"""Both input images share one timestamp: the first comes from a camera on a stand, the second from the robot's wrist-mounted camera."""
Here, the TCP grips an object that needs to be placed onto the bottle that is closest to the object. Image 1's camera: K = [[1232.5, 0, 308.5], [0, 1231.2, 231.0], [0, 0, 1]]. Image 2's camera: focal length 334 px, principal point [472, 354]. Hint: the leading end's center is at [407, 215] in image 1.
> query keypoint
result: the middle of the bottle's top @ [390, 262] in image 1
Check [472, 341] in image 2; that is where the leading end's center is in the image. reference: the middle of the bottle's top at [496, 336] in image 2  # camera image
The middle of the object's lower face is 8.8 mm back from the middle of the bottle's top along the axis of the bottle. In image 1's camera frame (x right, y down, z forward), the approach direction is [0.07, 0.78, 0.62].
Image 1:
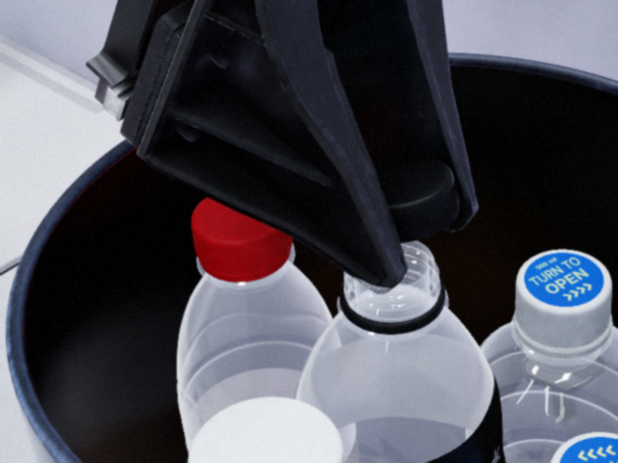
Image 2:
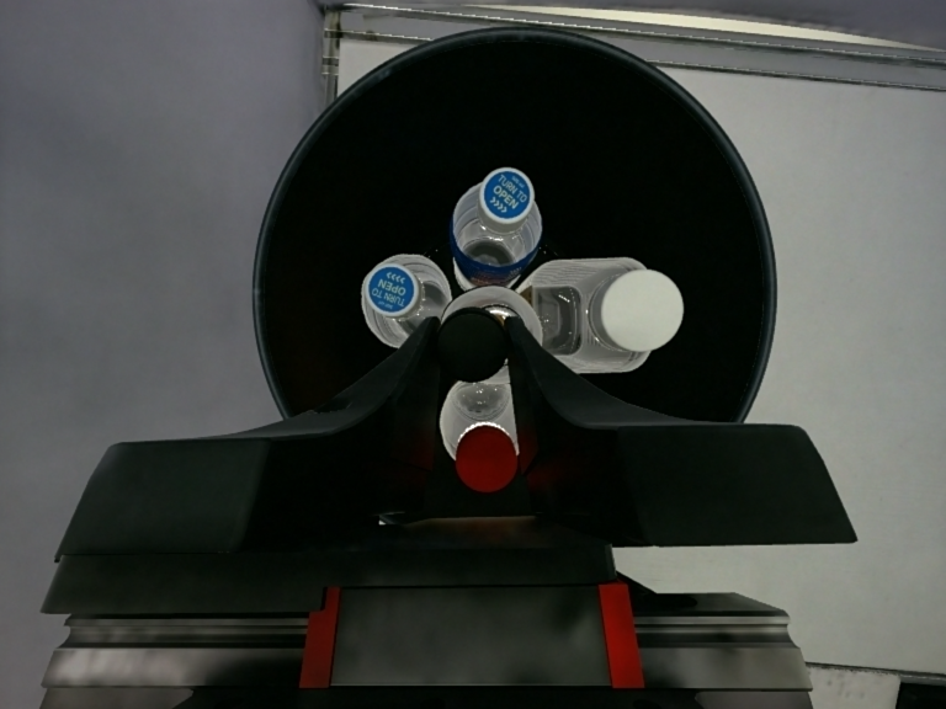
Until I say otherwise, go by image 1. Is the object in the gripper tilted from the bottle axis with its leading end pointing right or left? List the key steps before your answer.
Leading end at [407, 215]
10 mm back along its center line: [401, 185]
If it were straight, that would be at [406, 187]
The difference has a component of 5.0 px left
At about 3.56 px/mm, that's 5.0 / 3.56 = 1.4 mm
Its back end leans asin(1.4 / 10) = 8° that way, so its leading end points right
Final answer: right
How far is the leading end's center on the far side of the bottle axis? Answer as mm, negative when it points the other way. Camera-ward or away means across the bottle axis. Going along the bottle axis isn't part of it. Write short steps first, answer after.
Leading end at [407, 215], bottle at [390, 262]
Gap along the axis ≈ 8.8 mm
Pushed straight on, it lands at [408, 239]
Its miss has a component of 22.1 px away from the camera
Scale that way ≈ 2.2 px/mm
Offset = 22.1 / 2.2 = 10.0 mm
Final answer: 10.0
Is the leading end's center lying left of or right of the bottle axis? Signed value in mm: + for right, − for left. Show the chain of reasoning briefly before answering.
Leading end at [407, 215], bottle at [390, 262]
Gap along the axis ≈ 8.8 mm
Pushed straight on, it lands at [408, 239]
Its miss has a component of 18.0 px right
Scale that way ≈ 3.49 px/mm
Offset = 18.0 / 3.49 = 5.2 mm
Final answer: 5.2
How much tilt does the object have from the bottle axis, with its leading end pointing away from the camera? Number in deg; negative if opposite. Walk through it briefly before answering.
Leading end at [407, 215]
10 mm back along its center line: [401, 185]
If it were straight, that would be at [406, 187]
The difference has a component of 2.7 px away from the camera
At about 2.1 px/mm, that's 2.7 / 2.1 = 1.3 mm
Its back end leans asin(1.3 / 10) = 7° that way, so its leading end points toward the camera
Final answer: -7
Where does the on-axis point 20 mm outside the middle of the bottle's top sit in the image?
[388, 206]
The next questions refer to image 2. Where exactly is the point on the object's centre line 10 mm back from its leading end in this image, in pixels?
[471, 347]
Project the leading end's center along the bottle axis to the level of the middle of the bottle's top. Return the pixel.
[472, 341]
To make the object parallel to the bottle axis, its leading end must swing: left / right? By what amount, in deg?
left, 1°
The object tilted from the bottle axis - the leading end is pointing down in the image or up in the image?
up
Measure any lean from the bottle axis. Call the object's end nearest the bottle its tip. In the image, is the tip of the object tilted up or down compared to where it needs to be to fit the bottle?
up
